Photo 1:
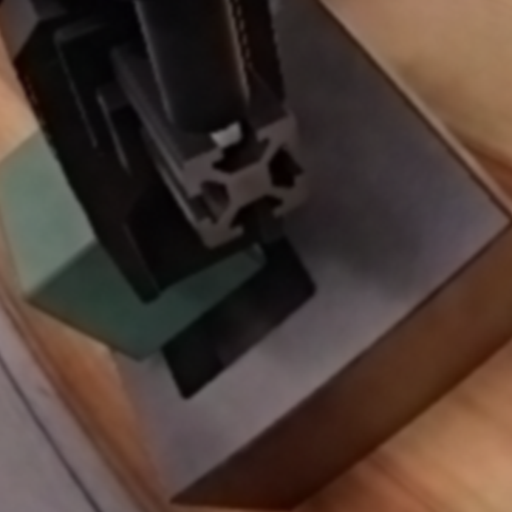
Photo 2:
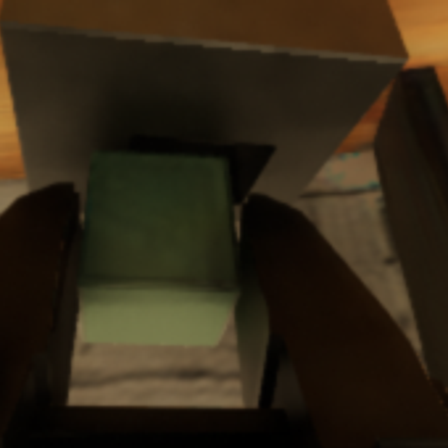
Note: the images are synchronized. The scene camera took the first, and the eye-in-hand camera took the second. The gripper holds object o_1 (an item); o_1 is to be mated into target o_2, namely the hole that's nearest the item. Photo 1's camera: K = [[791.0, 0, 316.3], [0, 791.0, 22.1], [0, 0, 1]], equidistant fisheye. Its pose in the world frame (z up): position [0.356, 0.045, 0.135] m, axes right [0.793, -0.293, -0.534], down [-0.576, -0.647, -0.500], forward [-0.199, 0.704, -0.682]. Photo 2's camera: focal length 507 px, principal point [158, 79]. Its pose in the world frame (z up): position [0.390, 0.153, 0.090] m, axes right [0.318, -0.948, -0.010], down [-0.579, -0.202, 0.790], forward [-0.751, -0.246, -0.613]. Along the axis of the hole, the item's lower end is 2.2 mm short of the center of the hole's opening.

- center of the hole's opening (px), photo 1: [212, 279]
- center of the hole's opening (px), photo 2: [192, 174]
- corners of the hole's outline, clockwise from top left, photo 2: [130, 134], [278, 145], [241, 205], [120, 197]

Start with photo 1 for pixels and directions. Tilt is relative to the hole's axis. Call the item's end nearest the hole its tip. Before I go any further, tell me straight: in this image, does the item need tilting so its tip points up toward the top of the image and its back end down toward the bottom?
Yes

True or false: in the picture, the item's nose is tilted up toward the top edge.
False

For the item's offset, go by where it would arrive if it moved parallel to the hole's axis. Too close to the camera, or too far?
Too far.
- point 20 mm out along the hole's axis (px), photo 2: [195, 261]
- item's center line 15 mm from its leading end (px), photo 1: [121, 220]

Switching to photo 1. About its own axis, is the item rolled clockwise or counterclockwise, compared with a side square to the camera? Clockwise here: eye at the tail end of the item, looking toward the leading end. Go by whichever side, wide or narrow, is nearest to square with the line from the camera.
clockwise
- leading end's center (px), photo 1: [172, 256]

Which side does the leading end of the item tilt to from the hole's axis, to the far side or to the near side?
far side

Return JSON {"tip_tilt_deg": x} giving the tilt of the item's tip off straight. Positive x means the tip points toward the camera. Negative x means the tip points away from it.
{"tip_tilt_deg": -4.1}
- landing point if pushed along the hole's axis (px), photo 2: [155, 179]
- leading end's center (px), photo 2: [155, 188]

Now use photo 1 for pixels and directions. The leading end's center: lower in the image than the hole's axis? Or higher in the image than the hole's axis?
higher

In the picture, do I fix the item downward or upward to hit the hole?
Fix it downward in the picture.
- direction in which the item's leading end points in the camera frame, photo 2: [0.00, -0.69, 0.72]

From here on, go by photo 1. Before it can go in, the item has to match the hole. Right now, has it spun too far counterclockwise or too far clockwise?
counterclockwise

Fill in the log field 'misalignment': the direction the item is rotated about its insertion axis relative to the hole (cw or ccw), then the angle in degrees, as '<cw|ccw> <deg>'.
ccw 3.0
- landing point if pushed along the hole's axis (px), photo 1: [180, 260]
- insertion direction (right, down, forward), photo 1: [0.53, 0.50, 0.68]

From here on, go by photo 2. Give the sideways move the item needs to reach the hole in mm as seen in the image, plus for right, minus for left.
+8.6 mm
